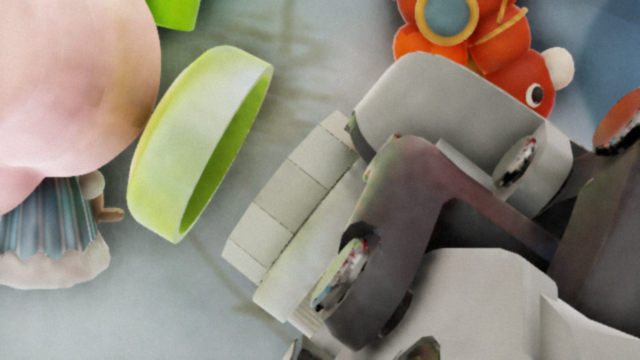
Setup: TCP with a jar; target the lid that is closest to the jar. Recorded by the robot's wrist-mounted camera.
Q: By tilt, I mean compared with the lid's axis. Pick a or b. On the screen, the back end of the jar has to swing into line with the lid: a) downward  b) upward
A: b
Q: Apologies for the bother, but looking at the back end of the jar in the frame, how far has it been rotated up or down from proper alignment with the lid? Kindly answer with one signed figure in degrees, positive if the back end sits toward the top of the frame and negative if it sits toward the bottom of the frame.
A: -10°
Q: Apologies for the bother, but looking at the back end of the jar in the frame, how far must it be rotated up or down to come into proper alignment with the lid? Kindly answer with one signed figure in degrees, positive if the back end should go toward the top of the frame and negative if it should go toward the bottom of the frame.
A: +10°
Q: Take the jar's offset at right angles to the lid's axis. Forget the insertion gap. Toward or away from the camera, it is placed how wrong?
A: Too much toward the camera
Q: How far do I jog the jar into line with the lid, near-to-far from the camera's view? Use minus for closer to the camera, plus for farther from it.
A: +10.7 mm
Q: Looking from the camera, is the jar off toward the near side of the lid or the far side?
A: Near side
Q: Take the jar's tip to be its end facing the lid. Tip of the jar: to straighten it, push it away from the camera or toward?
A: Toward
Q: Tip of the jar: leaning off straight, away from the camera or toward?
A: Away
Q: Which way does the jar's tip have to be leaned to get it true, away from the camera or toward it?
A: Toward
